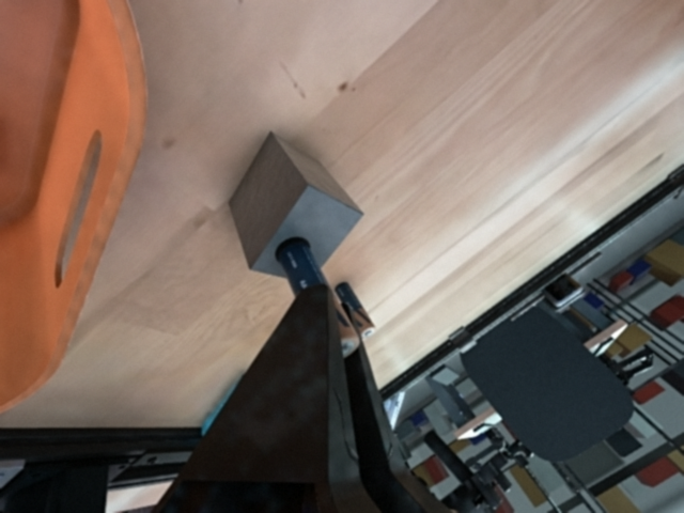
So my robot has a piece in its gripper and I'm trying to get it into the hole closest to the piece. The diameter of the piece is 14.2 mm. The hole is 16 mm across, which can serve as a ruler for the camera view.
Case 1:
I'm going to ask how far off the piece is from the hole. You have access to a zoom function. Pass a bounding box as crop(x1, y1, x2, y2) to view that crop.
crop(250, 200, 360, 310)
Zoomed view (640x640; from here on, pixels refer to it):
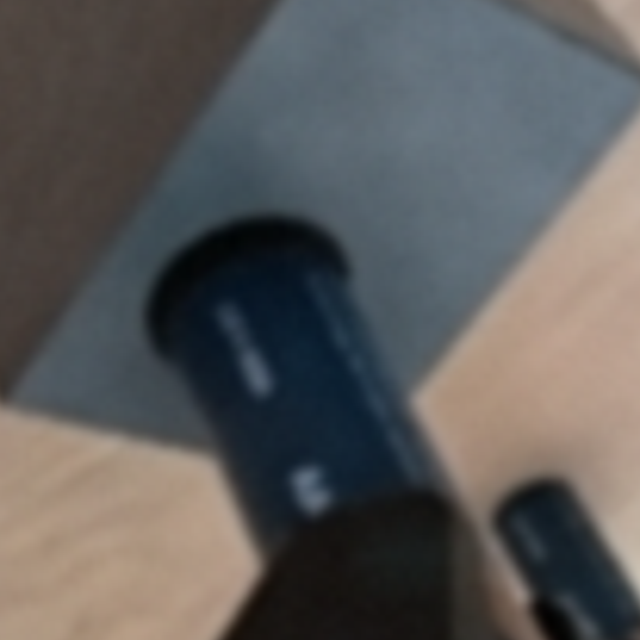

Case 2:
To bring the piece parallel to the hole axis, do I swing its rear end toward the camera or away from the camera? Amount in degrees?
0 degrees

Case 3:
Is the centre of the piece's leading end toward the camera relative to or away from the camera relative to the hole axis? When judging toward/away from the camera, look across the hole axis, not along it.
away
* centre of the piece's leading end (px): (259, 320)
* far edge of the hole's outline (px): (282, 366)
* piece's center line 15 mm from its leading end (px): (326, 459)
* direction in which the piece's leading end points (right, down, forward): [-0.41, -0.64, 0.64]
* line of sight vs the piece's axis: 45 degrees
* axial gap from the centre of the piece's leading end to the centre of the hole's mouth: 0.6 mm
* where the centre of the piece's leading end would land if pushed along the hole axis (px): (256, 316)
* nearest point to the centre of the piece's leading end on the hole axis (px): (252, 305)
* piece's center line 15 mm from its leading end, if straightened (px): (326, 458)
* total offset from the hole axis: 1.8 mm
